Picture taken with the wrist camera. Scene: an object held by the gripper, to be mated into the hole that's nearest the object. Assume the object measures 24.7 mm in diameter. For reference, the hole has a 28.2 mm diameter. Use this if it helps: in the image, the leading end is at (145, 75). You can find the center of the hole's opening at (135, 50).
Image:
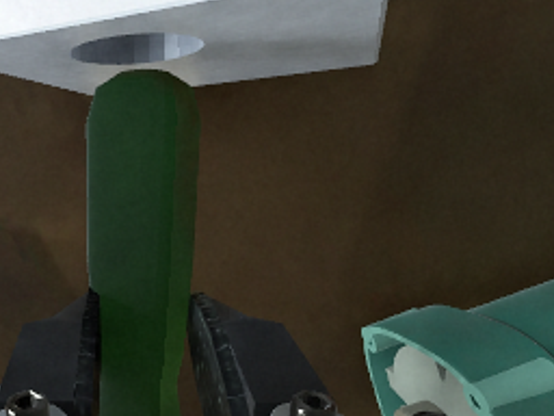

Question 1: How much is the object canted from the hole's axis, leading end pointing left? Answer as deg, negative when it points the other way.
-5

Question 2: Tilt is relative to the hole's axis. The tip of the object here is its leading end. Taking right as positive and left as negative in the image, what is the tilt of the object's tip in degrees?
5°

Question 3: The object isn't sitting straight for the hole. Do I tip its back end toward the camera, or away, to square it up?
Away

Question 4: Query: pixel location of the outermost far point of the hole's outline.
(136, 64)

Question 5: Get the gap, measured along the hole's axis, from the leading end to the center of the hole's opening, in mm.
4.8 mm

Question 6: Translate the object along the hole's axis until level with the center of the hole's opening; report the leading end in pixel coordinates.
(144, 50)

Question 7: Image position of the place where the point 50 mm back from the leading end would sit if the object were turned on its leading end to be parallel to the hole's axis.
(153, 303)
